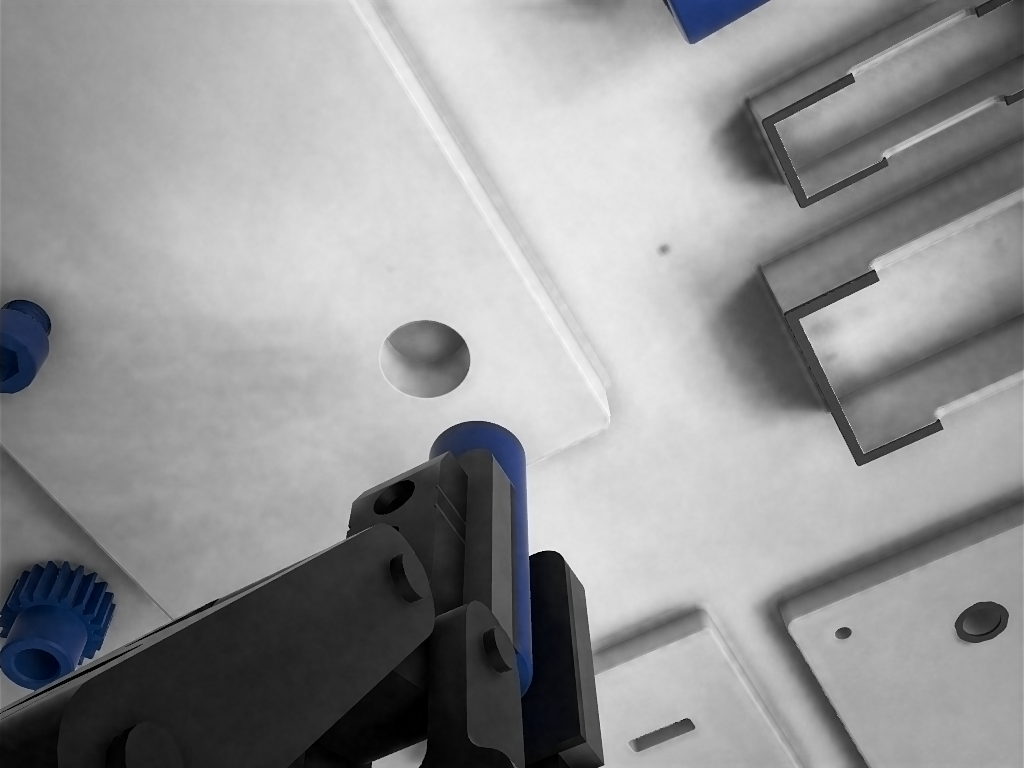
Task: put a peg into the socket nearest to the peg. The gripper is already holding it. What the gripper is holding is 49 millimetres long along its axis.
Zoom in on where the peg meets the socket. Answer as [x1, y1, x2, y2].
[350, 210, 690, 550]
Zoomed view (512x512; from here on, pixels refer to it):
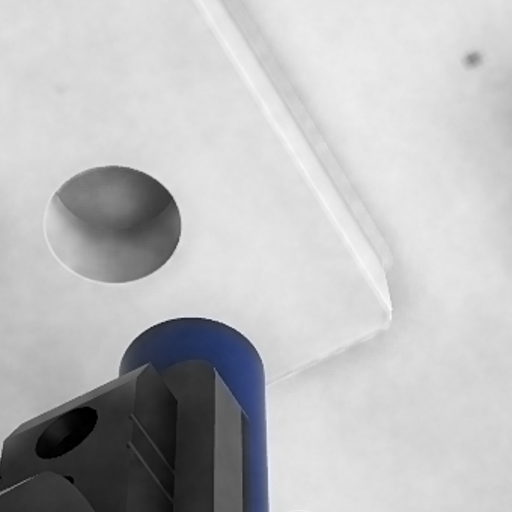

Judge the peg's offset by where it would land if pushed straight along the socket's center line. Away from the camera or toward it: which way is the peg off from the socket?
away

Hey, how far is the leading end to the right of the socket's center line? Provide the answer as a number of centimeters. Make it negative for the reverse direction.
1.0

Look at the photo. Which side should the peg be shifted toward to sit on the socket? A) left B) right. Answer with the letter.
A
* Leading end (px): (191, 375)
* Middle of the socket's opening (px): (112, 226)
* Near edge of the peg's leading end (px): (193, 314)
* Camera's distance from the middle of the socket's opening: 21.7 cm
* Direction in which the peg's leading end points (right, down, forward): [-0.01, -0.52, 0.85]
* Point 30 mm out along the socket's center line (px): (105, 363)
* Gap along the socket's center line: 3.0 cm
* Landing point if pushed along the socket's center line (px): (188, 237)
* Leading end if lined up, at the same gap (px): (105, 364)
